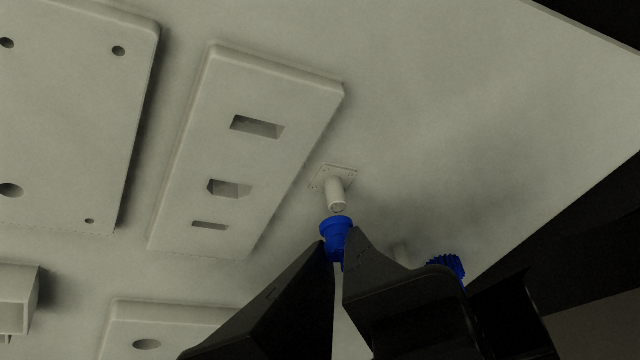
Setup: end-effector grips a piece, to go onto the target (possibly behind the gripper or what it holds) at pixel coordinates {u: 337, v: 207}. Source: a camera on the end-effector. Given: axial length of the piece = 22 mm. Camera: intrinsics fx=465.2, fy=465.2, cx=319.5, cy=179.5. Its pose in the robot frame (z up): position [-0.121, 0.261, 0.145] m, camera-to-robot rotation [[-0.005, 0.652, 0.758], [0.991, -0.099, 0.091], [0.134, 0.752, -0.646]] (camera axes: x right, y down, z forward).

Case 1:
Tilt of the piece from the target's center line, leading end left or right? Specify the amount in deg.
2 degrees left
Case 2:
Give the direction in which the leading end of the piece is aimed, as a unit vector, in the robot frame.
[-0.09, -0.05, -0.99]
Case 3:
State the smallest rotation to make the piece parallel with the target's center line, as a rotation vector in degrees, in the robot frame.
[3, -5, 0]
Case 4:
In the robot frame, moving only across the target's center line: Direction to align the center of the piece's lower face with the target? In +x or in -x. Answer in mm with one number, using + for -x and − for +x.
0.6
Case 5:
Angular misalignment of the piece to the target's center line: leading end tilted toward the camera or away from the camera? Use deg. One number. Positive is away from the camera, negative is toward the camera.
-5
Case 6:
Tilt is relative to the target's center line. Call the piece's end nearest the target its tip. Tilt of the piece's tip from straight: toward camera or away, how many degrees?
Toward, 5°
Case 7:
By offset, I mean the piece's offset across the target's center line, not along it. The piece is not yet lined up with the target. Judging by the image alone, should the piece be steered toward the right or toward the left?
Toward the right
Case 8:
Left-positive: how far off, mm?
2.4 mm
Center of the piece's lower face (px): (335,223)
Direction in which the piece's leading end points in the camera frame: [-0.18, -0.80, 0.57]
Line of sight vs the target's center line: 53 degrees
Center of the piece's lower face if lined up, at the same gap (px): (340,222)
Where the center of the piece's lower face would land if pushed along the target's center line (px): (332,208)
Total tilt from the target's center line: 6 degrees
